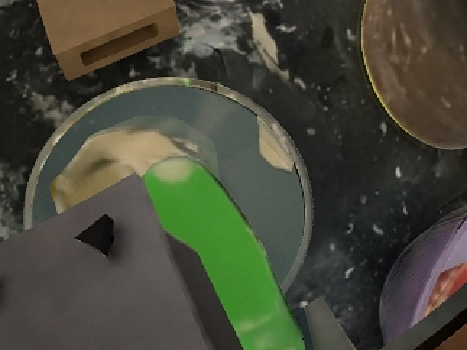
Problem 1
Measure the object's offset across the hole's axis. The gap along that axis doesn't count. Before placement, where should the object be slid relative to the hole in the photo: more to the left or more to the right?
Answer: It should be slid more to the right.
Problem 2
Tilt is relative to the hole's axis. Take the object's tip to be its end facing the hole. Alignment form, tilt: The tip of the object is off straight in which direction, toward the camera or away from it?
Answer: The tip is off straight by 9° toward the camera.
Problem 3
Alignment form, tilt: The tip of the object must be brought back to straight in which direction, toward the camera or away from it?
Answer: The tip must be brought back 9° away from the camera.
